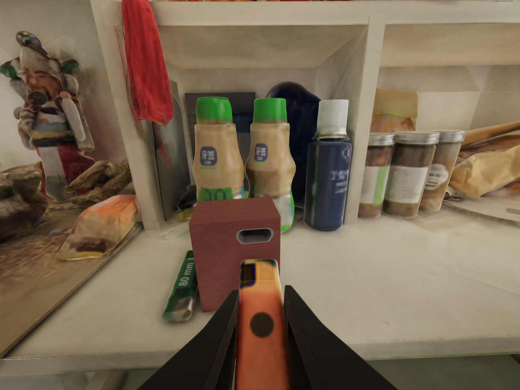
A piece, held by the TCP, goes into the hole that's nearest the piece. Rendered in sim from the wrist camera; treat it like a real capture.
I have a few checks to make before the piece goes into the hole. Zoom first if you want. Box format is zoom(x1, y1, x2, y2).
zoom(170, 110, 450, 390)
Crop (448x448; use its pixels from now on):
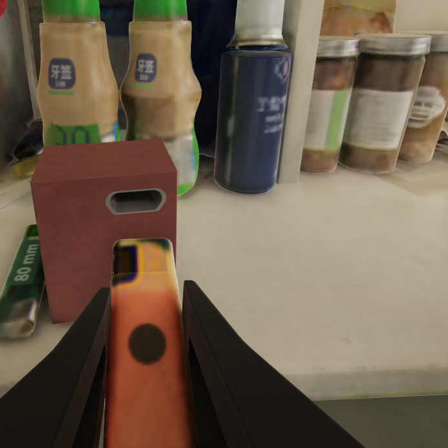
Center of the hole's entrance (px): (136, 201)
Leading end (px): (142, 245)
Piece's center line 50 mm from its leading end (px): (149, 408)
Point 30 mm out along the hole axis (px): (144, 244)
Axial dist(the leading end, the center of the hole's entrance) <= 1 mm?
No
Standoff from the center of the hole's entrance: 25.7 mm
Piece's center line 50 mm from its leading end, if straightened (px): (167, 379)
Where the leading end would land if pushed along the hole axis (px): (135, 208)
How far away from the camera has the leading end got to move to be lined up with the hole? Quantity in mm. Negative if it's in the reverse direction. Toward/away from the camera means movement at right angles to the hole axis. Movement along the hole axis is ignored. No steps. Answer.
-3.5
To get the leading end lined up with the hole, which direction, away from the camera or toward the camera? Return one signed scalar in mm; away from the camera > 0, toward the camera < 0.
-3.5
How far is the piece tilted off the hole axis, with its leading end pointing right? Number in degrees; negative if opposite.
+6.7
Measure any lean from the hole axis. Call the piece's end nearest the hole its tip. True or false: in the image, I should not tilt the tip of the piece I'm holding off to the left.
False
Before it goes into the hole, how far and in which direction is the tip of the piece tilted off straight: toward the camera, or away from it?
13.6° toward the camera
